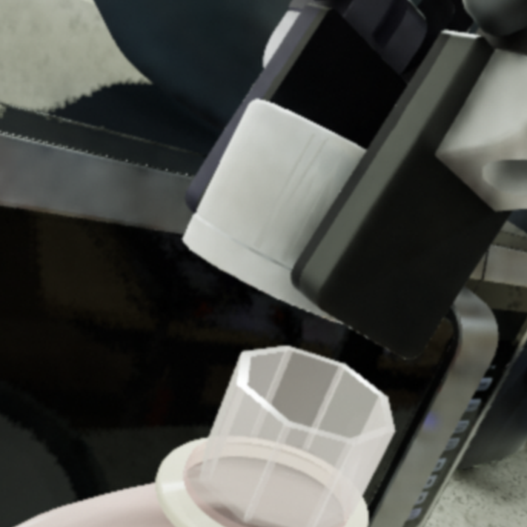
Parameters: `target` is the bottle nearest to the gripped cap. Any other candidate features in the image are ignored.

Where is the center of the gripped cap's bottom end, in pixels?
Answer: (286, 290)
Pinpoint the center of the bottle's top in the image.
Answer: (318, 391)
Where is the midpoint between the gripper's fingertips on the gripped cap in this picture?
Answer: (289, 280)
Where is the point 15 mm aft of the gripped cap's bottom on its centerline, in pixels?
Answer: (329, 199)
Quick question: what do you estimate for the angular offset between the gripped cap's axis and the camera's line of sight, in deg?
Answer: 81
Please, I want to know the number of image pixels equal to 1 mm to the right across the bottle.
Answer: 6.8
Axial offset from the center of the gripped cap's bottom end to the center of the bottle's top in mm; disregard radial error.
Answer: 9.6 mm
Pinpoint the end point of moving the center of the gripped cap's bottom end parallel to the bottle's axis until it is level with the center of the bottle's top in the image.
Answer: (265, 343)
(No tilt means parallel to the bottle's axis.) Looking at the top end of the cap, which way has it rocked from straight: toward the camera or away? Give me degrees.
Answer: Away from the camera, 12°
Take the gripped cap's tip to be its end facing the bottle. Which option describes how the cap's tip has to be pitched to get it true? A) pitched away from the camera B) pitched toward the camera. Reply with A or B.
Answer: A
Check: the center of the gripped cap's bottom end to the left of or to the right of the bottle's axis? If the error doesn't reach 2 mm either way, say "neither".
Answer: Left
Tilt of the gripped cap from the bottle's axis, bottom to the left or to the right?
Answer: Left
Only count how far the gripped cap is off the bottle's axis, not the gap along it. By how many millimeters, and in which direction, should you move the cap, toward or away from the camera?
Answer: 8.3 mm toward the camera
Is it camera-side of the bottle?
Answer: No.
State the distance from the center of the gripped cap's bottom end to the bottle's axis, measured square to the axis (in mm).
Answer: 13.1
